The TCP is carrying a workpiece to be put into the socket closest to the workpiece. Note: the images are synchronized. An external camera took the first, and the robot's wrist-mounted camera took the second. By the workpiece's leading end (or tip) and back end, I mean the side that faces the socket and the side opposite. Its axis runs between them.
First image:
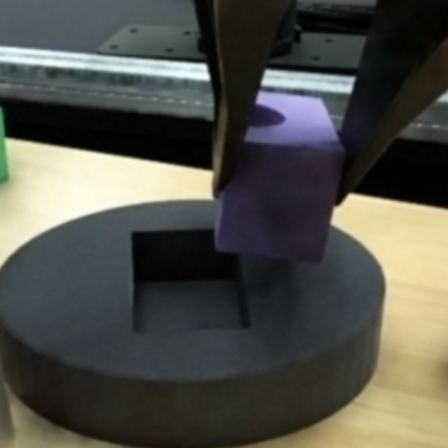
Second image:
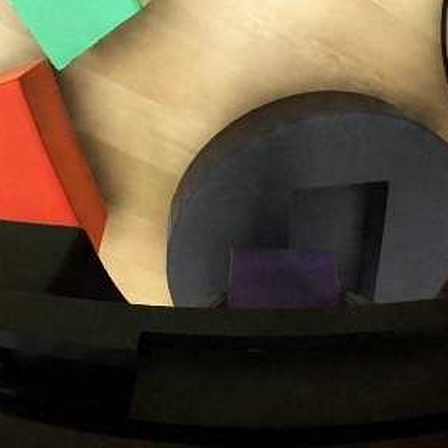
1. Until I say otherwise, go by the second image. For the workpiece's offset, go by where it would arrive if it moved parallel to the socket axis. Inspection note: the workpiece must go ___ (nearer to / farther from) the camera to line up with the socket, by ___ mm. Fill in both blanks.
Nearer to, 2.4 mm

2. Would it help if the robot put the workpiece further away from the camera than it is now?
No

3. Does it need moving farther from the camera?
No.

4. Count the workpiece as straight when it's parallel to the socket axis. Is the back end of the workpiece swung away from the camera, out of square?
Yes

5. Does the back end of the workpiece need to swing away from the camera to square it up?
No

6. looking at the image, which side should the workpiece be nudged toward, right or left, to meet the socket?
right

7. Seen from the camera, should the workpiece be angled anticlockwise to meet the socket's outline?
Yes

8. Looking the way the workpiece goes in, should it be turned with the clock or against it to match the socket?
Against it

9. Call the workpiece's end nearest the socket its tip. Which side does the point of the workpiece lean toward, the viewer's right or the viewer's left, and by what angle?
The viewer's right, 10°

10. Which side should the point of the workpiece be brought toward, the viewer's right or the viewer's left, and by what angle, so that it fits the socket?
The viewer's left, 10°
